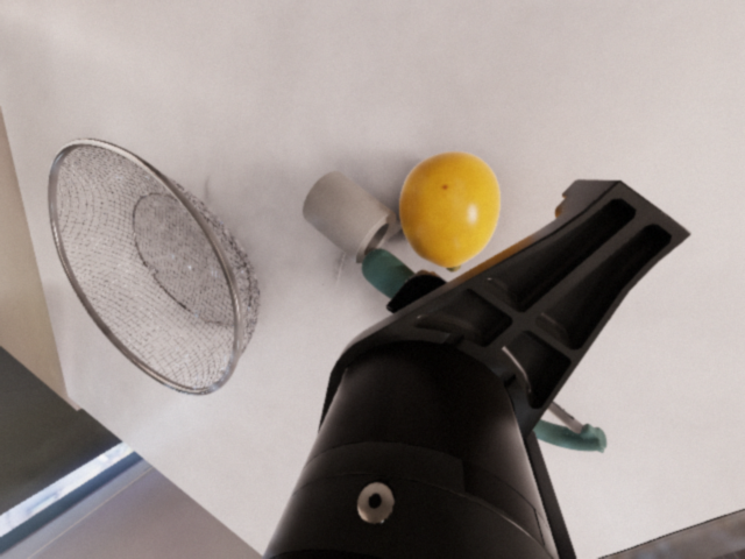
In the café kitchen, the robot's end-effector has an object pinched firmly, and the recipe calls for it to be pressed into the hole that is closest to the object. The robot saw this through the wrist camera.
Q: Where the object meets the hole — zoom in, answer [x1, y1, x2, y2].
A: [300, 210, 420, 330]
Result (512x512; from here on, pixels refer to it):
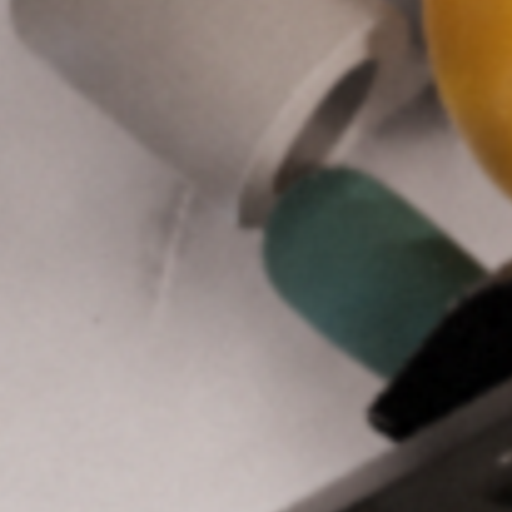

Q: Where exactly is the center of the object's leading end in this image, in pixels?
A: [282, 200]

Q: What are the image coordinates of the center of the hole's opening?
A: [325, 127]

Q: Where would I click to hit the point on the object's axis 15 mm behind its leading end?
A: [354, 260]

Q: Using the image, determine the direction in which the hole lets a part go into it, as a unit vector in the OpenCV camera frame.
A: [-0.75, -0.63, 0.20]

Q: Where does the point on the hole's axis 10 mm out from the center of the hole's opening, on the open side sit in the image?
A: [374, 167]

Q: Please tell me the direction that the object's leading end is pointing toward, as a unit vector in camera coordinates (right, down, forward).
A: [-0.74, -0.63, 0.23]

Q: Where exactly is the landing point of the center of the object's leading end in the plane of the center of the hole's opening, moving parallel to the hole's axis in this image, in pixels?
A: [275, 195]

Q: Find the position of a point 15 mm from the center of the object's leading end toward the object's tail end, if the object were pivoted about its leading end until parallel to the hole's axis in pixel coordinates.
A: [355, 260]

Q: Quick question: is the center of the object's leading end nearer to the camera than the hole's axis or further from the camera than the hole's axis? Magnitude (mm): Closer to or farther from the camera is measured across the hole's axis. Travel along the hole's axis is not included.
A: Can't tell exactly from this view: probably between 8 mm nearer and 4 mm further. A closer look or another angle would help.

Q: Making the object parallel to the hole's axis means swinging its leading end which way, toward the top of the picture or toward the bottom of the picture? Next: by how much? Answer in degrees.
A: 0°
